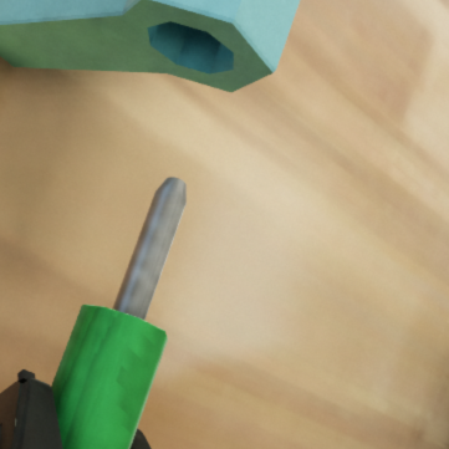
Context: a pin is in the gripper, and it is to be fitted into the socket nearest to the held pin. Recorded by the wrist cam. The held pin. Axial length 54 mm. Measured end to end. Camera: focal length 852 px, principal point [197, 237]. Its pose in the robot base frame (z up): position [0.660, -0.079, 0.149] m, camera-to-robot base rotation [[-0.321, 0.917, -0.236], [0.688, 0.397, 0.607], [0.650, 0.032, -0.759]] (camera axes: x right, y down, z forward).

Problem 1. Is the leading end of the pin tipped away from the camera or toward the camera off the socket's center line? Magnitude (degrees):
away, 1.8 degrees

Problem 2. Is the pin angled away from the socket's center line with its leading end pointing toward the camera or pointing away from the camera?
away

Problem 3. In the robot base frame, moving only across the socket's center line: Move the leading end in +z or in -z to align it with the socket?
+z

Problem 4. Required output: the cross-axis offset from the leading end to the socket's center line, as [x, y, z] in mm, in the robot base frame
[0.0, -7.1, 1.4]

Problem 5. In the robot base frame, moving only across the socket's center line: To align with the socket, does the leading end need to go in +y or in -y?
-y

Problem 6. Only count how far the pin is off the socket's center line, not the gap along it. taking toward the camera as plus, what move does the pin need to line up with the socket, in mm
+5.2 mm

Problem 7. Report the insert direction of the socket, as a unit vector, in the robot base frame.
[-1.00, 0.00, 0.00]

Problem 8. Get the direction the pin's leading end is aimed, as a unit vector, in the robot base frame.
[-1.00, 0.02, -0.03]
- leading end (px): [177, 180]
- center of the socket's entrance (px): [190, 48]
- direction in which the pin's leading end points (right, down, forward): [0.32, -0.91, 0.27]
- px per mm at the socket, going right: 6.5
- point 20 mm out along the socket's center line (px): [147, 165]
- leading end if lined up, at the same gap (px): [149, 159]
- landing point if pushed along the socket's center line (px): [215, 73]
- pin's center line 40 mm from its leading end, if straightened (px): [86, 430]
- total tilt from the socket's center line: 1.8 degrees
